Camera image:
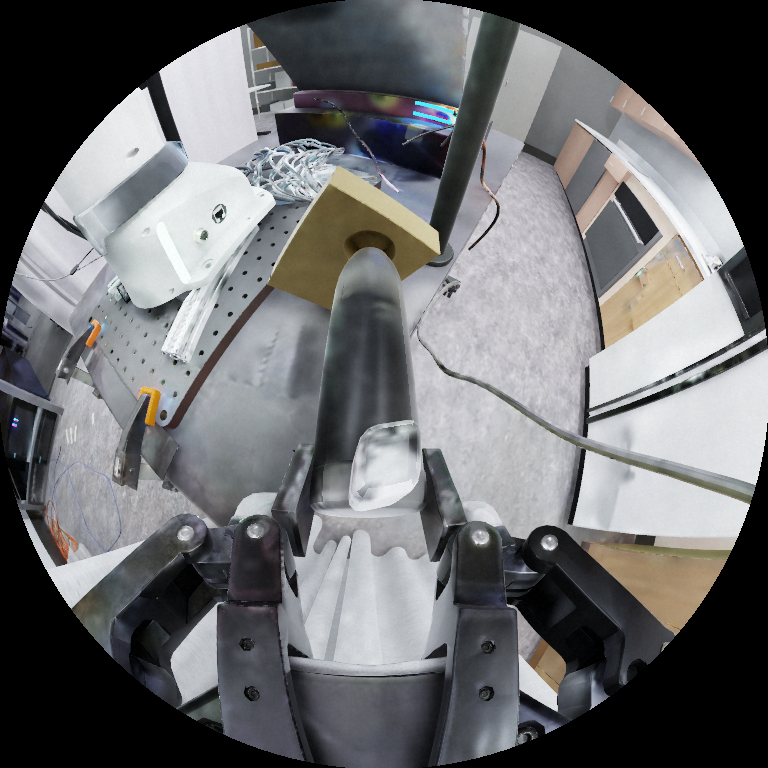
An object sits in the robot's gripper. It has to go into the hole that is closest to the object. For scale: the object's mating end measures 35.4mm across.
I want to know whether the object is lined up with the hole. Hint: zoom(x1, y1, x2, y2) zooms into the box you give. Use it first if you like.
zoom(180, 120, 520, 460)
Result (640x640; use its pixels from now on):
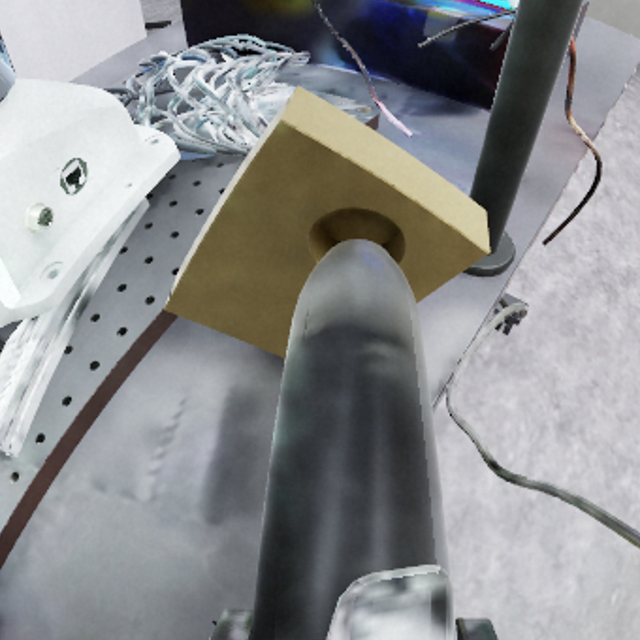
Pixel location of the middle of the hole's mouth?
[356, 245]
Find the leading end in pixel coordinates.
[357, 267]
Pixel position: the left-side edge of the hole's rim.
[307, 240]
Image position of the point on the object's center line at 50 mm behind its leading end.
[356, 356]
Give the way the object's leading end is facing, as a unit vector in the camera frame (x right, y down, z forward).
[-0.03, -0.83, 0.55]
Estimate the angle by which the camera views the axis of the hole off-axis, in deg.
42°
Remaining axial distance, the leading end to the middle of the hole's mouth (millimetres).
17 mm
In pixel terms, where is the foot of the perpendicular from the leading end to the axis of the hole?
[351, 275]
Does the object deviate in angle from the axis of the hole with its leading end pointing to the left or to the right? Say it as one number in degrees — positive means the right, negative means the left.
-3
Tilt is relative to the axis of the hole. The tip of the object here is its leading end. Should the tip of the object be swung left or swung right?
It should be swung right.
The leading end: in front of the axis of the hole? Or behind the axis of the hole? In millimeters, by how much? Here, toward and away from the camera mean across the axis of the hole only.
in front, 4 mm
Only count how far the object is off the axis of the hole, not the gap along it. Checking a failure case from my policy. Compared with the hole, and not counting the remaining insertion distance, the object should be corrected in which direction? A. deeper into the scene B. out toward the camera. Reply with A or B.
A
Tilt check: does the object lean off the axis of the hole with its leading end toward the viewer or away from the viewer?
away
